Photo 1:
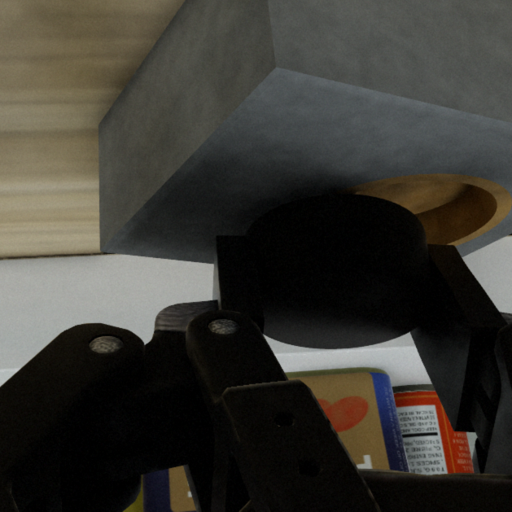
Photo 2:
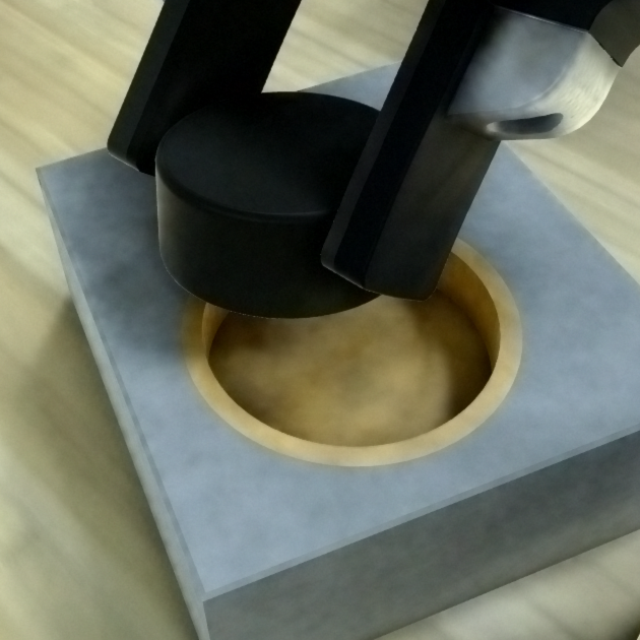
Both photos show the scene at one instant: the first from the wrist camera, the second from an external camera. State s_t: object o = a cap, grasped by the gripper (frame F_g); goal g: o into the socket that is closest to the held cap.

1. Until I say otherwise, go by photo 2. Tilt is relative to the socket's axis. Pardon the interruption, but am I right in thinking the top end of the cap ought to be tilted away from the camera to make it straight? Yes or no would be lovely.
No
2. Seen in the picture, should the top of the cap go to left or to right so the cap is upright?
left
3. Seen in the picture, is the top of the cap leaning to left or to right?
right
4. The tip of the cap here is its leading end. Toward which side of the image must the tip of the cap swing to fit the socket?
Right
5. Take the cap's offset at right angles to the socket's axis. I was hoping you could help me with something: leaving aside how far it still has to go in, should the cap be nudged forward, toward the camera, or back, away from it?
forward
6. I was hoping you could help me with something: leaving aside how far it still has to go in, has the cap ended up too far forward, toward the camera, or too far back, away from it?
back
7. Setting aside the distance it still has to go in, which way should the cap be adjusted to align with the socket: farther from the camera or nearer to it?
Nearer
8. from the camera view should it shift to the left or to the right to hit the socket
to the right
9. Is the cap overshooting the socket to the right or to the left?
left
